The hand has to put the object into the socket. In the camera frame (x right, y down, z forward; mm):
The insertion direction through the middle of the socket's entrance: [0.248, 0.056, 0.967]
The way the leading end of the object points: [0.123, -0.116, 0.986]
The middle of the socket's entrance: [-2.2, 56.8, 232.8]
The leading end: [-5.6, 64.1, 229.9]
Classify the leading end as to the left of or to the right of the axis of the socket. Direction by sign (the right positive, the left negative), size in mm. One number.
-2.7
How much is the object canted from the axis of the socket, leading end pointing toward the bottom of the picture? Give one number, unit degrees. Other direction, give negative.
-10
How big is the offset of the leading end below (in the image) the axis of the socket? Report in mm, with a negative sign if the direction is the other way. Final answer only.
7.5
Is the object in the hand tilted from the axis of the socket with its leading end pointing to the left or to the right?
left
